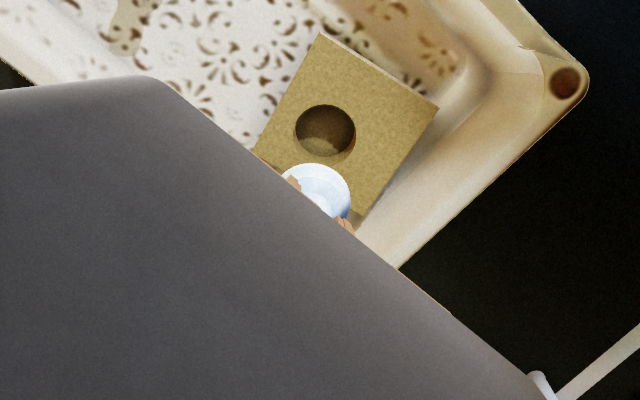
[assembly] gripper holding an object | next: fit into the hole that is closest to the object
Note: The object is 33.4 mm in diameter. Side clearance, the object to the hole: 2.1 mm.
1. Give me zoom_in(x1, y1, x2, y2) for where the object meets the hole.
zoom_in(180, 60, 400, 280)
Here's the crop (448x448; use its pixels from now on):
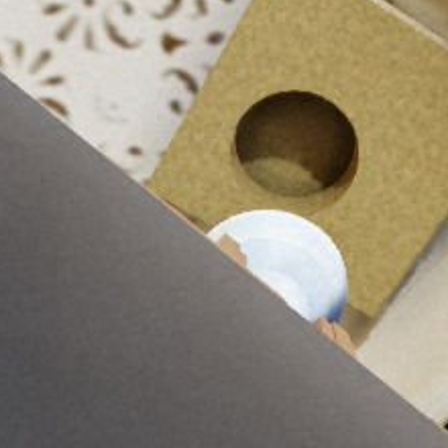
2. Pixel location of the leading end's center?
[267, 285]
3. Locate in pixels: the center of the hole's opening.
[294, 155]
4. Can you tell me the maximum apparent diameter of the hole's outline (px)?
130 px
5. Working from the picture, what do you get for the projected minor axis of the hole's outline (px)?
126 px
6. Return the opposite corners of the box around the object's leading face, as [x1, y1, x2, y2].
[189, 210, 346, 355]
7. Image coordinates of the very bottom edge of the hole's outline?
[293, 217]
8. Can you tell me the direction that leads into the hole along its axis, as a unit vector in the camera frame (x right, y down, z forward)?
[0.02, -0.37, 0.93]
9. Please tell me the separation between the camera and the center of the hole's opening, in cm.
27.5 cm
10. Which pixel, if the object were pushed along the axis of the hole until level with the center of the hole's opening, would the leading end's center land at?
[279, 179]
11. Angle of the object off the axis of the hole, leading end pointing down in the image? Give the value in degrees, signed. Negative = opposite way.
-1
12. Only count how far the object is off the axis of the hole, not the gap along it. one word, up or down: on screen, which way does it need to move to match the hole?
up
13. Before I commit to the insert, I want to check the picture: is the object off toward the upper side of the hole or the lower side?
It's off toward the lower side in the picture.
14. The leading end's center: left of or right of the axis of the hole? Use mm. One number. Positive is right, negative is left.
-4.3
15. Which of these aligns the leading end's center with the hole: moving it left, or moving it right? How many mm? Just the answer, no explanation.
Right, 4.3 mm
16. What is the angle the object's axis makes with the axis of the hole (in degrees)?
1°
